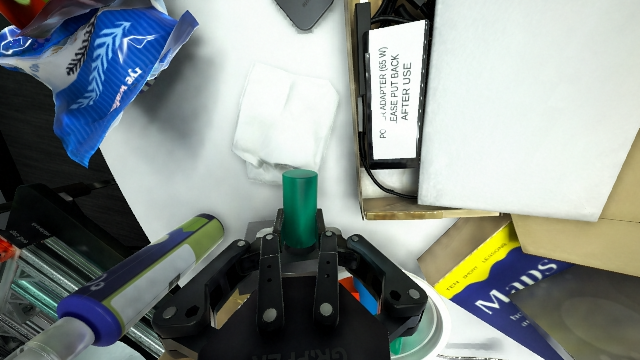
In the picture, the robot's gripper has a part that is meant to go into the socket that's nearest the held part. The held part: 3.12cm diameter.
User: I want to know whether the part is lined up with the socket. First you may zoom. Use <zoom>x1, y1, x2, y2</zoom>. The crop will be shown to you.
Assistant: <zoom>250, 130, 400, 280</zoom>
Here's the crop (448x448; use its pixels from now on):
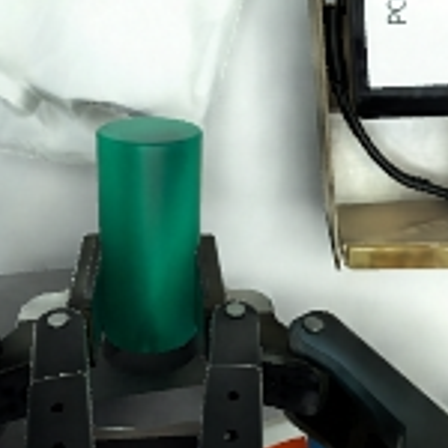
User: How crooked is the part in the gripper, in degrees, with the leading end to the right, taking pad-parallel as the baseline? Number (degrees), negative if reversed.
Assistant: -1
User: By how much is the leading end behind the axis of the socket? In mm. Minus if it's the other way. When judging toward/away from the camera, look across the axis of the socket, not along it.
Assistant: +0.1
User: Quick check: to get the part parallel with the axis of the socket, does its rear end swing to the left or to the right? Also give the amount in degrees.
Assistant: 0°
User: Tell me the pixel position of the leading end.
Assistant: [150, 324]
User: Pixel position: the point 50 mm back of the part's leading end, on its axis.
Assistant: [149, 181]
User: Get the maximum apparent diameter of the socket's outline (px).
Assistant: 98 px
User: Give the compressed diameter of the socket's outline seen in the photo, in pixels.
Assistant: 60 px
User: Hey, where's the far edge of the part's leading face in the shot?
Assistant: [150, 299]
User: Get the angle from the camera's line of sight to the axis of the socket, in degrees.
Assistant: 54°
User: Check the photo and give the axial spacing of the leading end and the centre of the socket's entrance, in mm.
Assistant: 7.0 mm
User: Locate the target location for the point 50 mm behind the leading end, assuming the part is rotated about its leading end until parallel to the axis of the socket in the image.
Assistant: [149, 181]
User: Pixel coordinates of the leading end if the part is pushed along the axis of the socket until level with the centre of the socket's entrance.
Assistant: [150, 343]
